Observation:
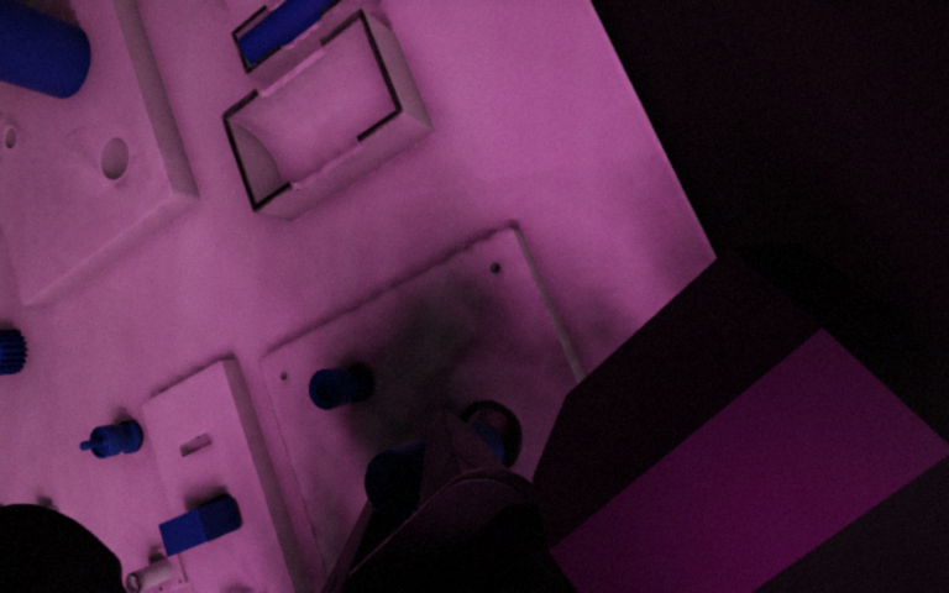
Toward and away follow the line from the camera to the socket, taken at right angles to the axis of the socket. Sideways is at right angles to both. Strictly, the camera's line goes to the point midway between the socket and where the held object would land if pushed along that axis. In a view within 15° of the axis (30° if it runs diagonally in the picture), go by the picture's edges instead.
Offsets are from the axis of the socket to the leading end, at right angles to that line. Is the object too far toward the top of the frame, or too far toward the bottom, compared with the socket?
Too far toward the bottom
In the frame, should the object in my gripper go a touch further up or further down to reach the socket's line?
up
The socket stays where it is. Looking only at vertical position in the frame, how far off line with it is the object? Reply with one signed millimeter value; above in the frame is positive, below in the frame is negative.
-1.7 mm
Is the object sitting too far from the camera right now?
Yes
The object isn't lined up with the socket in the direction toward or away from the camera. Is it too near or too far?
Too far
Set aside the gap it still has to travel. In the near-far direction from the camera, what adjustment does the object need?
Move it nearer the camera.
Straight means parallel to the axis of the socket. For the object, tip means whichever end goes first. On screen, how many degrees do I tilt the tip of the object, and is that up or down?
2°, up
